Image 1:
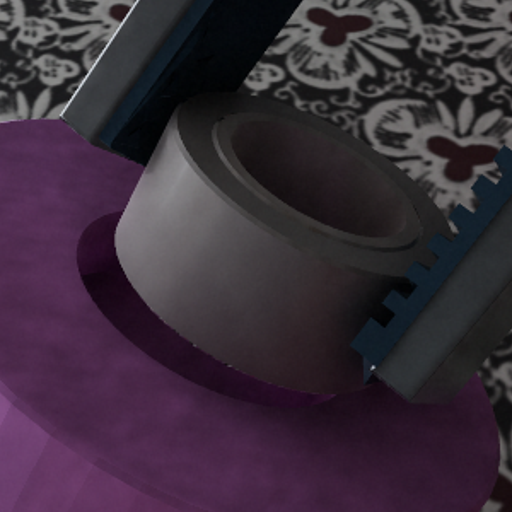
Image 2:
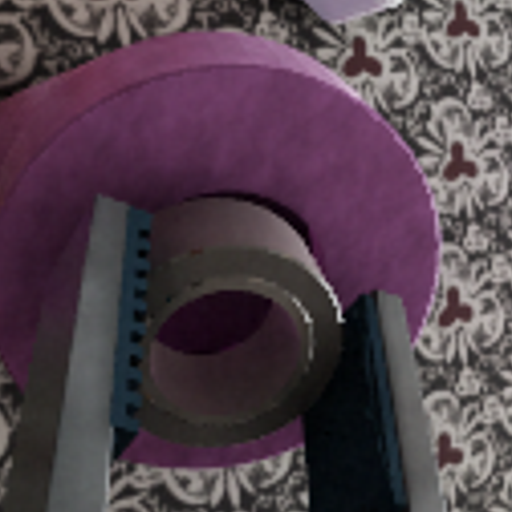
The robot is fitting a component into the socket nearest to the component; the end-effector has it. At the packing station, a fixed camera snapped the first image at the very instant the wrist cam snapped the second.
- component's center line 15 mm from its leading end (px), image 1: (305, 201)
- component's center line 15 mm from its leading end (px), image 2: (221, 342)
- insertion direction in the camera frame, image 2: [-0.18, -0.32, 0.93]
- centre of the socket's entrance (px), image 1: (216, 302)
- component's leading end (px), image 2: (206, 298)
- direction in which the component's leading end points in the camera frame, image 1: [-0.41, 0.78, 0.47]
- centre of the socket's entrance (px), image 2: (221, 291)
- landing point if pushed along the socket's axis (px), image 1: (237, 319)
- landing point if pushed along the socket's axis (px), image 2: (202, 285)
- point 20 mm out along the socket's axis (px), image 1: (284, 181)
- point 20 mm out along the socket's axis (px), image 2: (242, 349)
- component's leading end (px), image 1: (253, 293)
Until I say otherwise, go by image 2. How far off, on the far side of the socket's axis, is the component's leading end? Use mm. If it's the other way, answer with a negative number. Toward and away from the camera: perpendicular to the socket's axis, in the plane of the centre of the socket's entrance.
-2.4
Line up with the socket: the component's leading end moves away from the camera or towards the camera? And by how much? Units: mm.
away, 2.4 mm
